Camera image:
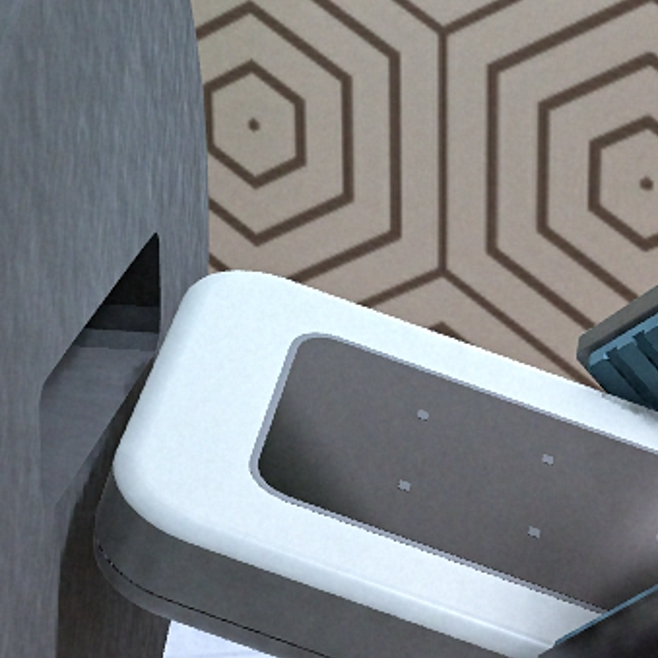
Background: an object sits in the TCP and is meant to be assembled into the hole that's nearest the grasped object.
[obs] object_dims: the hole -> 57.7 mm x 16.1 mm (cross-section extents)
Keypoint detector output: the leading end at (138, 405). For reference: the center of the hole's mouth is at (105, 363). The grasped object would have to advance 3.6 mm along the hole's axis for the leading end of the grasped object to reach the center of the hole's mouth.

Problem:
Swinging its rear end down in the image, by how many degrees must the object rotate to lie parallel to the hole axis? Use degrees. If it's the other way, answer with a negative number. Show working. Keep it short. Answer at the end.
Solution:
Leading end at (138, 405)
50 mm back along its center line: (531, 545)
If it were straight, that would be at (555, 433)
The difference has a component of 115.0 px down in the image
At about 8.48 px/mm, that's 115.0 / 8.48 = 13.6 mm
Its rear end leans asin(13.6 / 50) = 16° that way, so its leading end points up in the image
Answer: -16
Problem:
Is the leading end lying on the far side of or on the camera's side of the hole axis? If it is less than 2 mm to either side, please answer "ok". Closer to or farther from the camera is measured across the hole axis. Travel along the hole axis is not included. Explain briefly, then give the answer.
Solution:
Leading end at (138, 405), hole at (105, 363)
Gap along the axis ≈ 3.6 mm
Pushed straight in, it lands at (109, 403)
Its miss has a component of 6.5 px away from the camera
Scale that way ≈ 1.97 px/mm
Offset = 6.5 / 1.97 = 3.3 mm
Answer: Far side
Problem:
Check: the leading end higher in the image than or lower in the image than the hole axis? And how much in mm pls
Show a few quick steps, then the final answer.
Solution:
Leading end at (138, 405), hole at (105, 363)
Gap along the axis ≈ 3.6 mm
Pushed straight in, it lands at (109, 403)
Its miss has a component of 39.3 px down in the image
Scale that way ≈ 8.39 px/mm
Offset = 39.3 / 8.39 = 4.7 mm
Answer: Lower, 4.7 mm
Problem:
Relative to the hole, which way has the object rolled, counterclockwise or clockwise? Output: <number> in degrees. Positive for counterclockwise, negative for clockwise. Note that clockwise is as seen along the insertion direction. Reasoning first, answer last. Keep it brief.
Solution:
Across its leading end, its midline runs from (124, 448) to (152, 361)
Matched to the hole, that would run from (122, 453) to (154, 356)
So it's rolled about 11° counterclockwise
Answer: 11
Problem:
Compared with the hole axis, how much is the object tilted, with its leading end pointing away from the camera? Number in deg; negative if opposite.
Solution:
-10
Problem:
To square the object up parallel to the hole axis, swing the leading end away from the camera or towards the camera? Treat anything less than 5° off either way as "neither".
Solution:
Away
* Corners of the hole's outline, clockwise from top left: (159, 224), (161, 342), (42, 525), (38, 388)
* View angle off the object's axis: 87°
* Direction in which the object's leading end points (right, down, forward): [-0.94, -0.34, 0.00]
